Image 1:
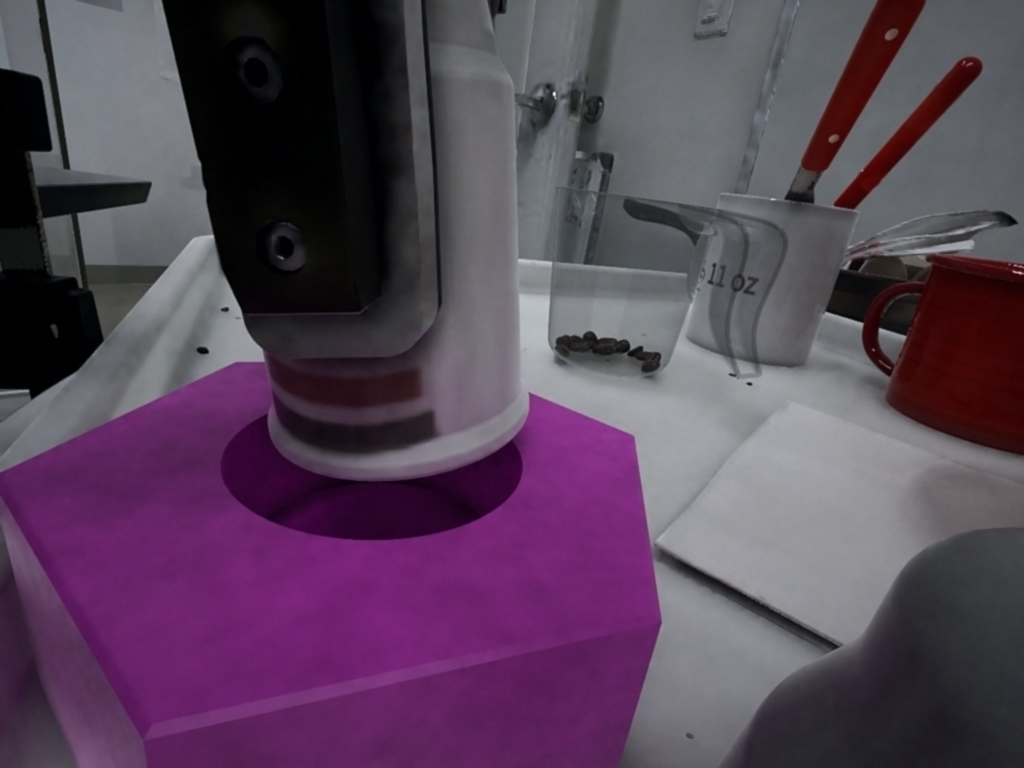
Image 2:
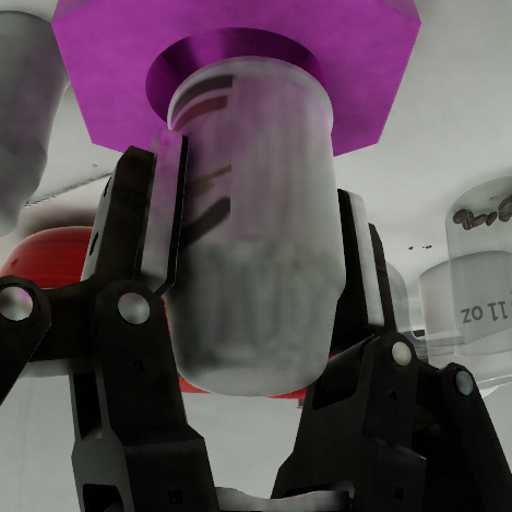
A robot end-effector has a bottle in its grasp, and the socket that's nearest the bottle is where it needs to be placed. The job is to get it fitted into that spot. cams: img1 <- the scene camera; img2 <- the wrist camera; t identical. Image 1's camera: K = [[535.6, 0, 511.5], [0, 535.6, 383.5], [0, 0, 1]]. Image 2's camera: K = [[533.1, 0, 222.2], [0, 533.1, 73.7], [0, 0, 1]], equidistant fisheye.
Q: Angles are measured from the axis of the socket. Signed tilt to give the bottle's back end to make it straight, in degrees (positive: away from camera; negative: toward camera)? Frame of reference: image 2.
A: +8.9°
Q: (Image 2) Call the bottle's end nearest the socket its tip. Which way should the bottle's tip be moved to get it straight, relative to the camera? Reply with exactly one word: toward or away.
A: toward
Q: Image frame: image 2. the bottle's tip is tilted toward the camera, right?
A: no
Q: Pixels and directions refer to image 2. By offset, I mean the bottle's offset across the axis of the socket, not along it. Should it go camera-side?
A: Yes.
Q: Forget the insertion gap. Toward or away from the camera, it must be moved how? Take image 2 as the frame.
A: Toward the camera
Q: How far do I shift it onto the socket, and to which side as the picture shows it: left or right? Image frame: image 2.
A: 3.7 mm to the left
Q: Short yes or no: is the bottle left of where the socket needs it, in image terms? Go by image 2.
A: No
